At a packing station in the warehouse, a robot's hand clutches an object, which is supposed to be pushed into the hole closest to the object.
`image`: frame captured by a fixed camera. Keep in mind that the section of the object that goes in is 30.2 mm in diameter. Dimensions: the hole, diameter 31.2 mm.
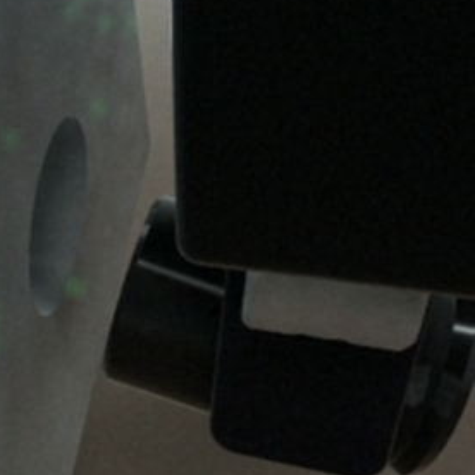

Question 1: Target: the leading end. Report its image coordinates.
[130, 287]
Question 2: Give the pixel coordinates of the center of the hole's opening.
[60, 217]
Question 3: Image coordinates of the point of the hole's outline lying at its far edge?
[82, 223]
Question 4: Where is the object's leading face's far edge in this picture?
[138, 284]
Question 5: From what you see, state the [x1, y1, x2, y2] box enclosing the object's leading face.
[100, 194, 159, 377]
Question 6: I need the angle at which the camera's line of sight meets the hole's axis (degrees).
75 degrees
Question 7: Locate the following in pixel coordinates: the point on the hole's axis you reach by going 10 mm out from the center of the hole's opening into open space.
[125, 225]
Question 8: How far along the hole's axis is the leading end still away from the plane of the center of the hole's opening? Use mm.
11 mm
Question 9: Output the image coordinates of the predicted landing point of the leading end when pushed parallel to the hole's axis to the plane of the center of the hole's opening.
[61, 276]
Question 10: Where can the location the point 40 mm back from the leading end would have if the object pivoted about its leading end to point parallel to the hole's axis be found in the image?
[423, 332]
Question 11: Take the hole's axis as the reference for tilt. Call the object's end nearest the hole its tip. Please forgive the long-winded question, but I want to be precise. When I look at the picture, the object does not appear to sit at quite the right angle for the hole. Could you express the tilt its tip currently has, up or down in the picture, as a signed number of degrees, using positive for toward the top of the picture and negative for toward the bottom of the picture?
+8°
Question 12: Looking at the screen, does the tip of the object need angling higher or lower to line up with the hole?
Lower
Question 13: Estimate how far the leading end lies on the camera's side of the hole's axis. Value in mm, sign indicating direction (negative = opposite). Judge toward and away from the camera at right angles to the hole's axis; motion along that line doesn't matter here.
-6
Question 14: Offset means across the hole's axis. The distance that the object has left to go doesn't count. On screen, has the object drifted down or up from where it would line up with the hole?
Down
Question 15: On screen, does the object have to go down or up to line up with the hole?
Up
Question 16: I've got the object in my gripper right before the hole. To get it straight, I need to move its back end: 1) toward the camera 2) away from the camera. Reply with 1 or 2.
1
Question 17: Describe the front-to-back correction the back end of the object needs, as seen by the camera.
Leaning toward the camera
